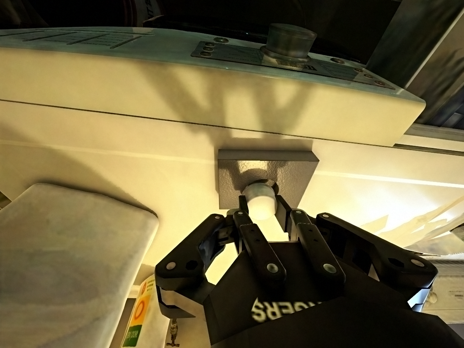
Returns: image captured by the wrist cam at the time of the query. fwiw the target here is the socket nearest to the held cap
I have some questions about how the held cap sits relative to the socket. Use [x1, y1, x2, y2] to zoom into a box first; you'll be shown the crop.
[210, 140, 310, 240]
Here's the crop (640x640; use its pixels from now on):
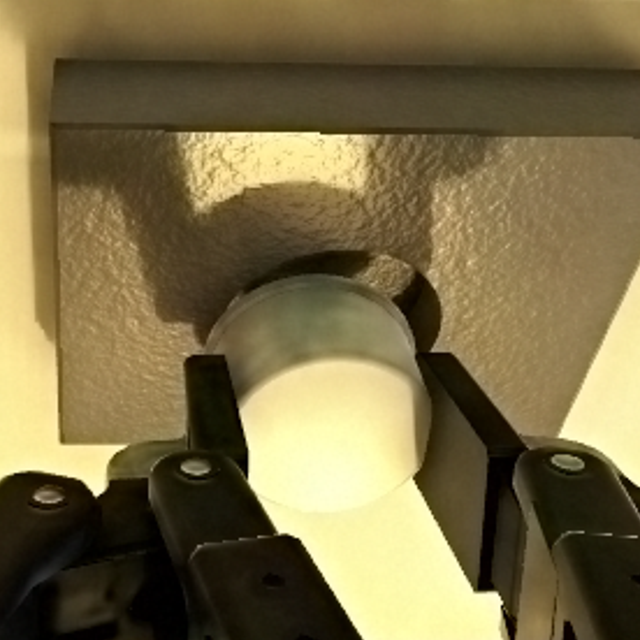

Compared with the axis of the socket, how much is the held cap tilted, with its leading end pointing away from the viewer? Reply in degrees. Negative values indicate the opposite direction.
+10.1

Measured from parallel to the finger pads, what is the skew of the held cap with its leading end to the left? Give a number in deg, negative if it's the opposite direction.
+0.3

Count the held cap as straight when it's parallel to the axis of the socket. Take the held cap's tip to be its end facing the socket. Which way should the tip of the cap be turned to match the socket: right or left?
Right

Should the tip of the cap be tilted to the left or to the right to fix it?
The tip should be tilted to the right.

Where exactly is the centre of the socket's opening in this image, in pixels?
[330, 331]

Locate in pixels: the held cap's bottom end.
[307, 361]

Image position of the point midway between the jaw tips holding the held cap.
[315, 403]

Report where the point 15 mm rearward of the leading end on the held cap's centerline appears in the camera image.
[321, 417]

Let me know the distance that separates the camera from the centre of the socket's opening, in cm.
18.4 cm

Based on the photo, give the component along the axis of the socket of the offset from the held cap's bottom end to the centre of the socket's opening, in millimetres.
6.2 mm

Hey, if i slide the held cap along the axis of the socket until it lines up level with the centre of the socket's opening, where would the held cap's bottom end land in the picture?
[302, 336]
